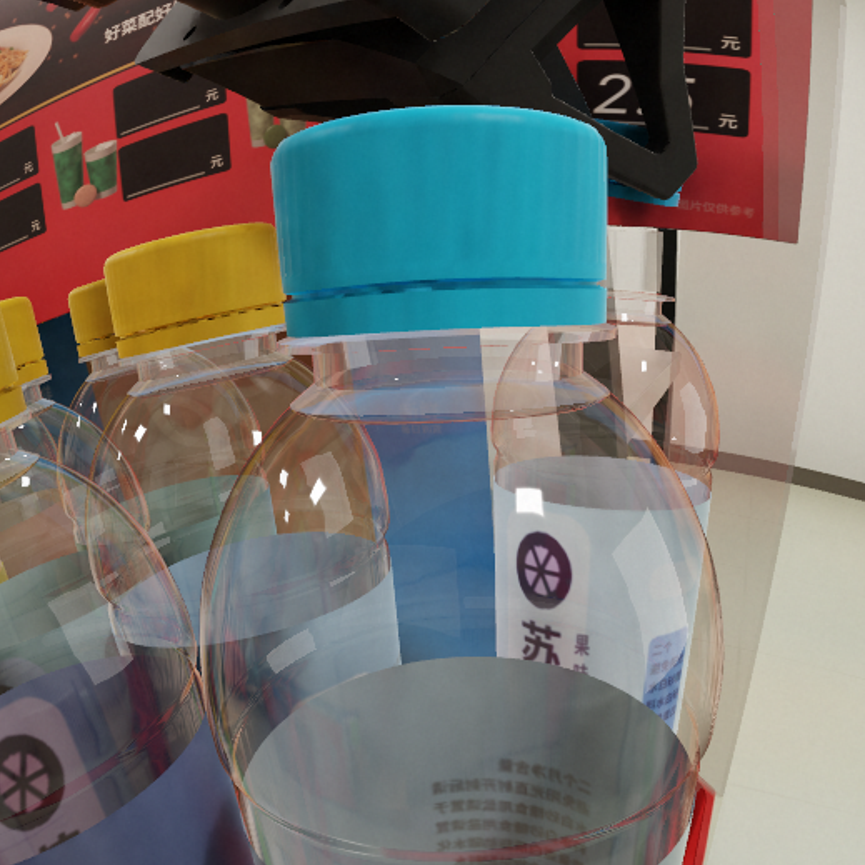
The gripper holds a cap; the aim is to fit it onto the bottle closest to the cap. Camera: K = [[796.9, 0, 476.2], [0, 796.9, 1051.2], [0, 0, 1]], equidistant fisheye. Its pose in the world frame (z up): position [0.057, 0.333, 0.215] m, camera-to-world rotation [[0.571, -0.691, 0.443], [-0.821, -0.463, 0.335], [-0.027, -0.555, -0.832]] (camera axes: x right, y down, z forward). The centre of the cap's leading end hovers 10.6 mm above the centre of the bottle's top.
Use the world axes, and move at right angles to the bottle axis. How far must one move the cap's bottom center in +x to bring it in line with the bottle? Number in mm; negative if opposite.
-5

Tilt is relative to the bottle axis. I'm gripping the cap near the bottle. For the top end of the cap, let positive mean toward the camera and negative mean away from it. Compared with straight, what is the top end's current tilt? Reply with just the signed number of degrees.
10

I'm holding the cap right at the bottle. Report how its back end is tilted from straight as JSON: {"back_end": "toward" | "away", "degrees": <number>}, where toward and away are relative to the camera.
{"back_end": "toward", "degrees": 10}

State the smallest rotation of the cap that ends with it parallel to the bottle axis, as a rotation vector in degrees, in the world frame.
[-12, 5, 0]

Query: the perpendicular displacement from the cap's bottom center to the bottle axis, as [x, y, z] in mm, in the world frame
[-5.2, -1.5, 0.0]

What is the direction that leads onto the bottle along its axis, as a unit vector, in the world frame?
[0.00, 0.00, -1.00]

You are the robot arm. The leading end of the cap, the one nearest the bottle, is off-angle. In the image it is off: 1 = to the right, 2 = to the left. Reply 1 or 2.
2

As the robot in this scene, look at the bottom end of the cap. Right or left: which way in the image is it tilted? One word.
left
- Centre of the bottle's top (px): (612, 228)
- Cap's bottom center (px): (617, 193)
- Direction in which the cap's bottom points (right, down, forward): [-0.09, 0.38, 0.92]
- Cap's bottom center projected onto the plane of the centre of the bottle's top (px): (616, 229)
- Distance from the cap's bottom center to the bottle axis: 5 mm
